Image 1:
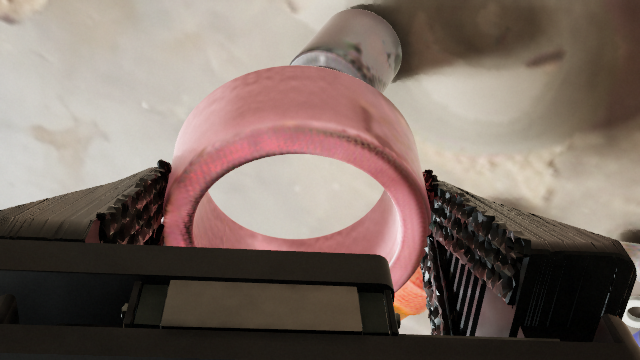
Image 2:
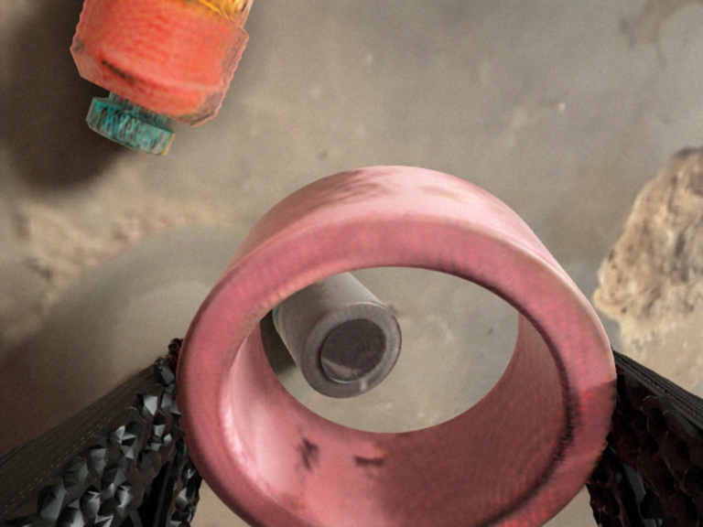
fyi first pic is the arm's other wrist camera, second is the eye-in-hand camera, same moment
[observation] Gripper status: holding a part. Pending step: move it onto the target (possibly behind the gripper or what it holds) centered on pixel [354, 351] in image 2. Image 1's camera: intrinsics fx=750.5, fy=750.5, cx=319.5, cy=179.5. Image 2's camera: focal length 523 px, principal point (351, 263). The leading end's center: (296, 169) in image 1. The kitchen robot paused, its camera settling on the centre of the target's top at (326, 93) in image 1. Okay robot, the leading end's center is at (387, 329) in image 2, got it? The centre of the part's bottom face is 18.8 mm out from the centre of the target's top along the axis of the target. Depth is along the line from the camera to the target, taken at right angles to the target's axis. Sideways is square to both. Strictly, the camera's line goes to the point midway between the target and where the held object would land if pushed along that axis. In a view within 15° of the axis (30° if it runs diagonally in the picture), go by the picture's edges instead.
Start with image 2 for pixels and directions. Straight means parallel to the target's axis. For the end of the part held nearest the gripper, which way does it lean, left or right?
left
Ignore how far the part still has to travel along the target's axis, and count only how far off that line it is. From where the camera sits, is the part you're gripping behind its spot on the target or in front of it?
In front
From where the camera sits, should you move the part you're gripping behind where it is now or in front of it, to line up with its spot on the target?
Behind
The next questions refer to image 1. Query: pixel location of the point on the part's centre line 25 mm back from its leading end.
(296, 228)
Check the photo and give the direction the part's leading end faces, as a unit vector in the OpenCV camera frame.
[-0.03, -0.63, 0.78]
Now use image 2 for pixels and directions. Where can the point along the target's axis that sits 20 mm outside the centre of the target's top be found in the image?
(389, 395)
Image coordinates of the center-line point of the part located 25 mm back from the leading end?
(390, 406)
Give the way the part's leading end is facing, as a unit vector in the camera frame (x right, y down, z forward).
[0.04, -0.40, 0.92]
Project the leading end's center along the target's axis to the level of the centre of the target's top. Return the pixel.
(353, 295)
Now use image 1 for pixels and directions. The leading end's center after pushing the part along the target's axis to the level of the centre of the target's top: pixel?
(321, 134)
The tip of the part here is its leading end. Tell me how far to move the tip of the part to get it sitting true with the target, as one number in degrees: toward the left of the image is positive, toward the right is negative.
-21°
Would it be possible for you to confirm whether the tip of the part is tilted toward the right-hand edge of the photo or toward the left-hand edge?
It is tilted toward the left-hand edge.
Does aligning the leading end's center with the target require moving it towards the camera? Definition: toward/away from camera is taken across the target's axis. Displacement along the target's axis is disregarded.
Yes
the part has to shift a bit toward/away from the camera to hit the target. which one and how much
toward, 14.2 mm
